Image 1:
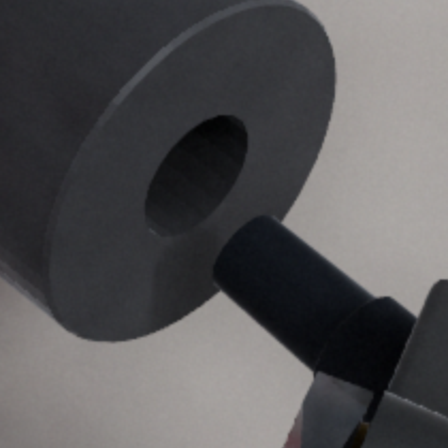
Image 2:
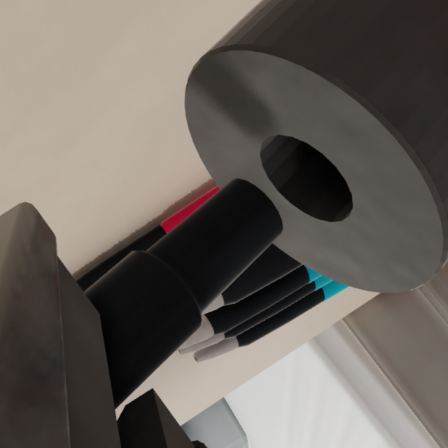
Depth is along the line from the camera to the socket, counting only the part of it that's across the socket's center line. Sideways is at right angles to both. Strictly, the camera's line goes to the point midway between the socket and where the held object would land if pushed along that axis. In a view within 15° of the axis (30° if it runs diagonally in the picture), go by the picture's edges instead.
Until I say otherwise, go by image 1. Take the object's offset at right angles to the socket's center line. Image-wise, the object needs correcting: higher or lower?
Higher
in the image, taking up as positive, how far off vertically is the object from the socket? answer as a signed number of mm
-2.8 mm
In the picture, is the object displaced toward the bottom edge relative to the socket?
Yes
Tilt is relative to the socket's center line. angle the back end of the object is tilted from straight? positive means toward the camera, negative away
-4°
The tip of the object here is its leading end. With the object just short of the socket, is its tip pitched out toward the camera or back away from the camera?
Out toward the camera
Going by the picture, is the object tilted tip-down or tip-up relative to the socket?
tip-up
